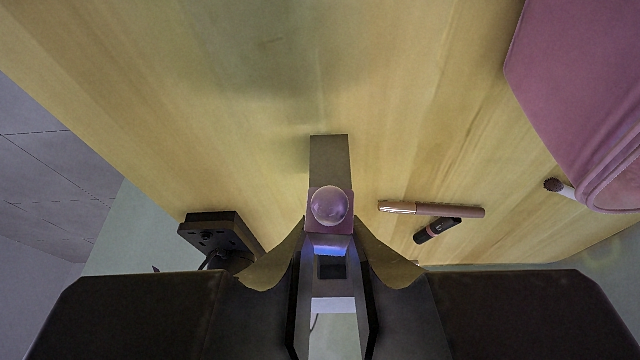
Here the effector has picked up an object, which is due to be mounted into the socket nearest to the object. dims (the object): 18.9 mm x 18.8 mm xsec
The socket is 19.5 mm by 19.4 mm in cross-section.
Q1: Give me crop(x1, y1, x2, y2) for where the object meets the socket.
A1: crop(240, 120, 420, 300)
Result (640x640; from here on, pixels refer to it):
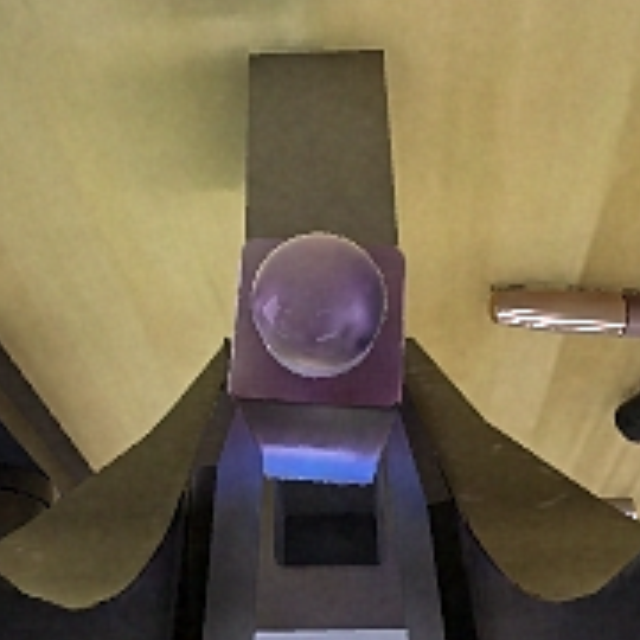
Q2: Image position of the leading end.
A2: x=321, y=426
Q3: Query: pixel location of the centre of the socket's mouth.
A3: x=329, y=510
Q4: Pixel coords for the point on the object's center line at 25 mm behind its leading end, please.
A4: x=320, y=397
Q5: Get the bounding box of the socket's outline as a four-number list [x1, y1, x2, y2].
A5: [274, 456, 388, 567]
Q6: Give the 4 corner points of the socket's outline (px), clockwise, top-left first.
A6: x=274, y=458, x=381, y=456, x=388, y=565, x=274, y=567
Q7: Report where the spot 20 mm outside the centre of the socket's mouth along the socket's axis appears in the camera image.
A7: x=327, y=471
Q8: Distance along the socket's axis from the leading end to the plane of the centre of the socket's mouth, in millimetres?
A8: 12.3 mm
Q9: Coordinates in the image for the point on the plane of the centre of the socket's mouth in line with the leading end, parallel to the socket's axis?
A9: x=322, y=451
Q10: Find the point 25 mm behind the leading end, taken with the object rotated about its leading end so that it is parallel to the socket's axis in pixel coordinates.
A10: x=318, y=363
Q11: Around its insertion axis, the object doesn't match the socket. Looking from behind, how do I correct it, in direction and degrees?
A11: Counter-clockwise by 5.2°
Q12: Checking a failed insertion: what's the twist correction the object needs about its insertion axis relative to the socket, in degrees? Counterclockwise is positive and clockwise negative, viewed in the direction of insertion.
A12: 5.2°
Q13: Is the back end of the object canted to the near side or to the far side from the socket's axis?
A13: near side
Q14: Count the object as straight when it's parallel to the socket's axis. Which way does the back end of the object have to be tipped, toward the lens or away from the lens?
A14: Away from the lens
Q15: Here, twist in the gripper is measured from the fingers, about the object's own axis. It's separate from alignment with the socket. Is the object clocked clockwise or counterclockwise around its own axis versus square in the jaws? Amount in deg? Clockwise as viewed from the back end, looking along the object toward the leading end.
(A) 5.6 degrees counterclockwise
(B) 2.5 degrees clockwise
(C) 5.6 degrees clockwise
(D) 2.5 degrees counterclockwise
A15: C
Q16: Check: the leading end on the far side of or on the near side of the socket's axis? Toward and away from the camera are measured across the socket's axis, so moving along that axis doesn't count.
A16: far side
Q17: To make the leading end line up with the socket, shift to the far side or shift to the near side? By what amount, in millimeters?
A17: 10.8 mm to the near side
